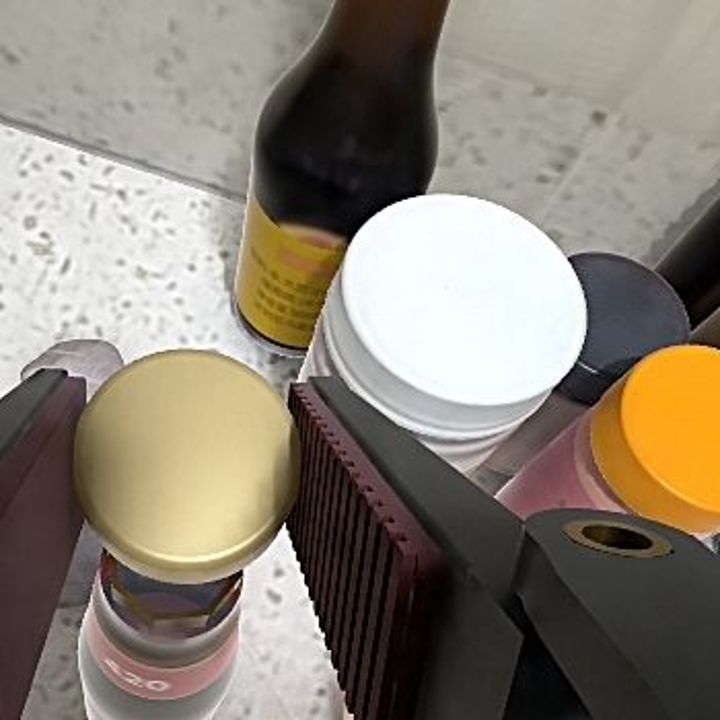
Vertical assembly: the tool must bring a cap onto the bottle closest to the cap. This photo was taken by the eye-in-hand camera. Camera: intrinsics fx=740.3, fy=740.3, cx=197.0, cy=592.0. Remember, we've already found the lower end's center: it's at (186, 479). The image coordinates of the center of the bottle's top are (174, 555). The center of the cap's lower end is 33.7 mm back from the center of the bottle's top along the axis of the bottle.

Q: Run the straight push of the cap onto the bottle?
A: No. Tilt the cap's tail end 2° right and 9° away from the camera, pivoting on its lower end. Then guide it straight on.
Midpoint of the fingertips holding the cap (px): (186, 447)
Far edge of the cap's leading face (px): (202, 380)
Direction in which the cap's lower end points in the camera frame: [-0.03, 0.15, 0.99]
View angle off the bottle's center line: 21°
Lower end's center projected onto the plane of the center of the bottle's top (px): (173, 554)
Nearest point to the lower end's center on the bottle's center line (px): (188, 480)
